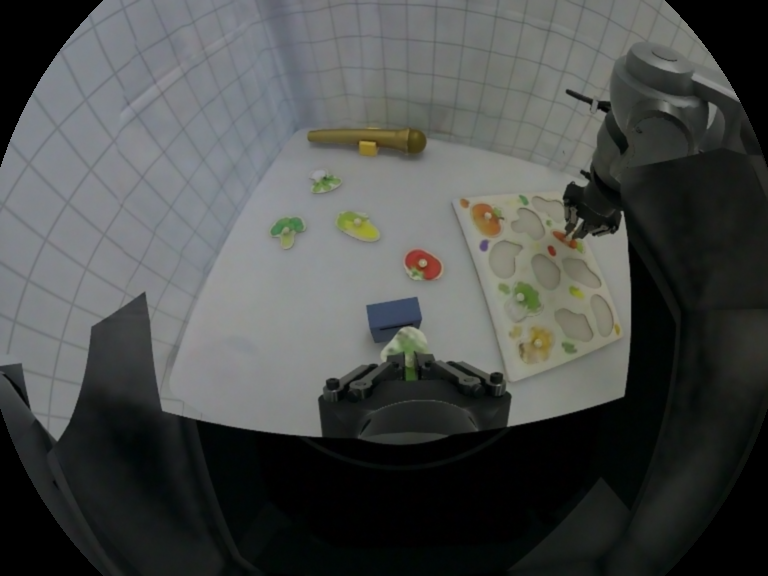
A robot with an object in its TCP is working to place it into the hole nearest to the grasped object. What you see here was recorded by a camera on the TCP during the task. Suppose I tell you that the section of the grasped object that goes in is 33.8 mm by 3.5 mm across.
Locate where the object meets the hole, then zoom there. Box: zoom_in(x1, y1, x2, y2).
zoom_in(330, 290, 450, 410)
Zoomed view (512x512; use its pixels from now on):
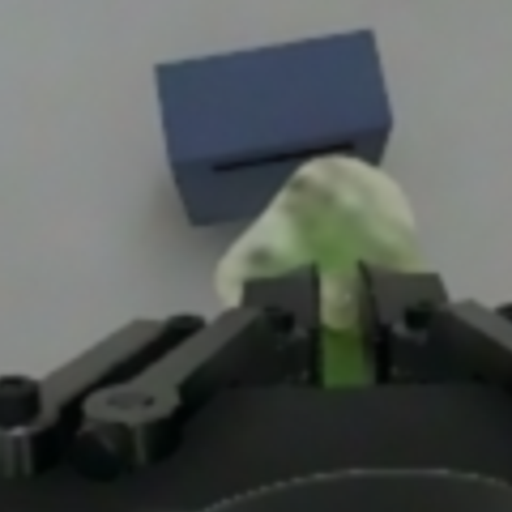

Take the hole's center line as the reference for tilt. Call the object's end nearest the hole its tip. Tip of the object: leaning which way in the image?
Right

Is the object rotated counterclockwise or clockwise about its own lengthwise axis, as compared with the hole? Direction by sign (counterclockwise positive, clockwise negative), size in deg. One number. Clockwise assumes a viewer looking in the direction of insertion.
8

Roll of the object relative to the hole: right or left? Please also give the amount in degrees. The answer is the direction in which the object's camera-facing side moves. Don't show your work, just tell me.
left, 8°

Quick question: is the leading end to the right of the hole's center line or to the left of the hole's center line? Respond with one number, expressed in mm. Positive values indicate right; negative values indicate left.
9.6

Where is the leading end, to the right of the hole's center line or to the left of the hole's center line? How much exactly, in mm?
right, 9.6 mm

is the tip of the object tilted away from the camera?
yes

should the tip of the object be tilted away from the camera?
no

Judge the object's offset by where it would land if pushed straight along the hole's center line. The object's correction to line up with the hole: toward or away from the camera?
Away

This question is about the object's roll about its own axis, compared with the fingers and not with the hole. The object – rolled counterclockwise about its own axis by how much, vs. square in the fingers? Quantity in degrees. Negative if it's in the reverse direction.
8
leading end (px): [326, 161]
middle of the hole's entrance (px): [284, 157]
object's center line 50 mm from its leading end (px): [347, 360]
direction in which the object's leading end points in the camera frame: [-0.04, -0.72, 0.70]
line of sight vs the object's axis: 55°
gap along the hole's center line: 10.6 mm
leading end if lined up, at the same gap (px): [291, 197]
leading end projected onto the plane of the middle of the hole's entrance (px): [317, 117]
